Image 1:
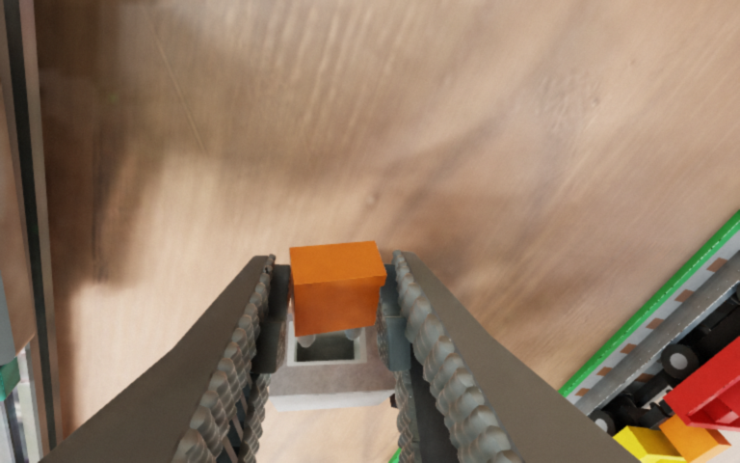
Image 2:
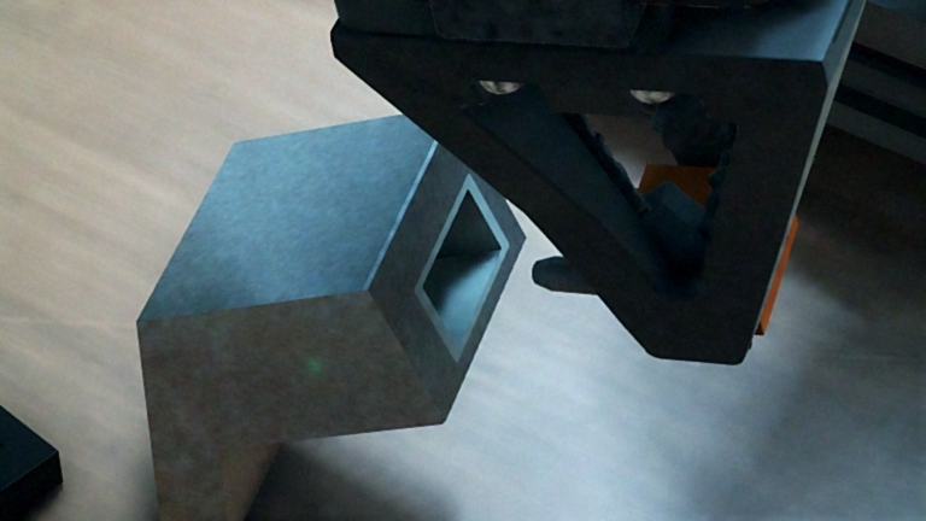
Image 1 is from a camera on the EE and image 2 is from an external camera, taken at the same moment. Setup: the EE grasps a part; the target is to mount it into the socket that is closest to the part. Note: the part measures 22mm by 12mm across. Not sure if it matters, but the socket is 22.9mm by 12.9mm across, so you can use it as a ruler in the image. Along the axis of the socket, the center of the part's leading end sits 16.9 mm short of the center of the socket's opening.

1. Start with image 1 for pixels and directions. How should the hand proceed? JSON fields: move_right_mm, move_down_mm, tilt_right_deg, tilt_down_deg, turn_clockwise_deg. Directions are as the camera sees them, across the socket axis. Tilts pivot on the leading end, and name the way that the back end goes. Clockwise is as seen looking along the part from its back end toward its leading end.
{"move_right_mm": -0.2, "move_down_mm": -3.7, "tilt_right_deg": 0, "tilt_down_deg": 15, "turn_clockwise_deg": 8}

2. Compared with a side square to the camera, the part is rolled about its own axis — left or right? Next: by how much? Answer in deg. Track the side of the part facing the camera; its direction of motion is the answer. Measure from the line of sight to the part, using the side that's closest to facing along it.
15° right
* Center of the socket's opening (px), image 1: (327, 341)
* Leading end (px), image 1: (329, 338)
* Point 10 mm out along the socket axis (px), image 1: (328, 333)
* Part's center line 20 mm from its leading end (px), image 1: (333, 300)
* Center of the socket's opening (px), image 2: (463, 267)
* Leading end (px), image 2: (547, 235)
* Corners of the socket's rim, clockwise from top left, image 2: (468, 188), (502, 248), (457, 347), (422, 286)
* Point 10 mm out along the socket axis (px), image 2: (518, 259)
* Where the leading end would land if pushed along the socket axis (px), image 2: (453, 249)
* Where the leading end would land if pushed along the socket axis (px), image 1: (327, 352)
